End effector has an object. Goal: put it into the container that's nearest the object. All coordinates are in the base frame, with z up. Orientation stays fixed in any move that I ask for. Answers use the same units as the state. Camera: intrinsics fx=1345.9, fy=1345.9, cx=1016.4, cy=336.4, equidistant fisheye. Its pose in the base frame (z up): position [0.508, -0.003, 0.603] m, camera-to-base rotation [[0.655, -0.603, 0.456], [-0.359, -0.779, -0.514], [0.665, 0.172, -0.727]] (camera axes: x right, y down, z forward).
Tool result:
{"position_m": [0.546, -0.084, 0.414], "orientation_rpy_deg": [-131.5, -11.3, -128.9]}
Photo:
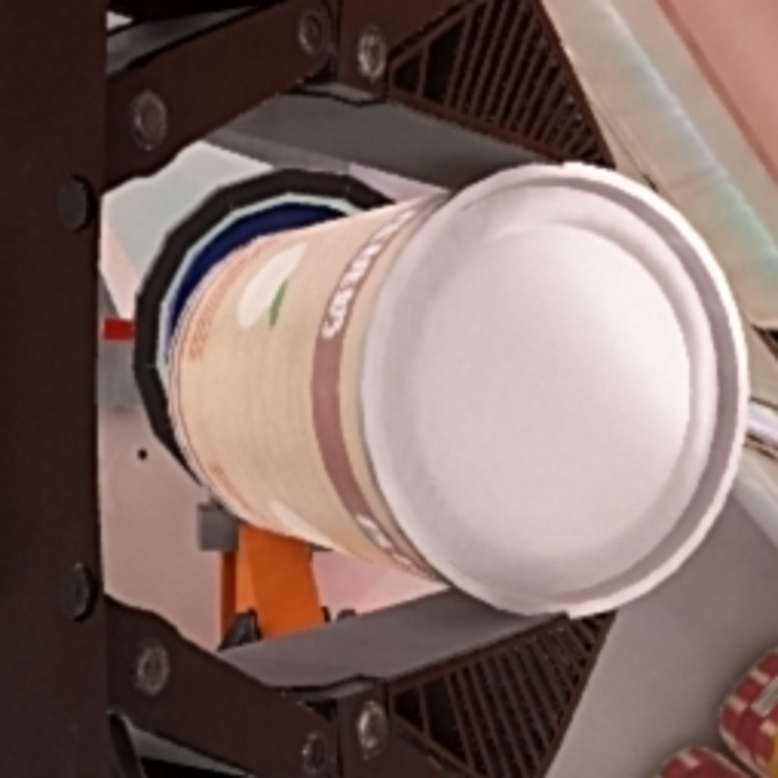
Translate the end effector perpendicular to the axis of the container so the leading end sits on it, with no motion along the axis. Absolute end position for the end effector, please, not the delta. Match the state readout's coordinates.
[0.551, -0.086, 0.414]

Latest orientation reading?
[-131.5, -11.3, -128.9]

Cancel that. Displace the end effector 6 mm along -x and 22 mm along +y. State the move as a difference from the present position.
[-0.006, 0.022, 0.000]
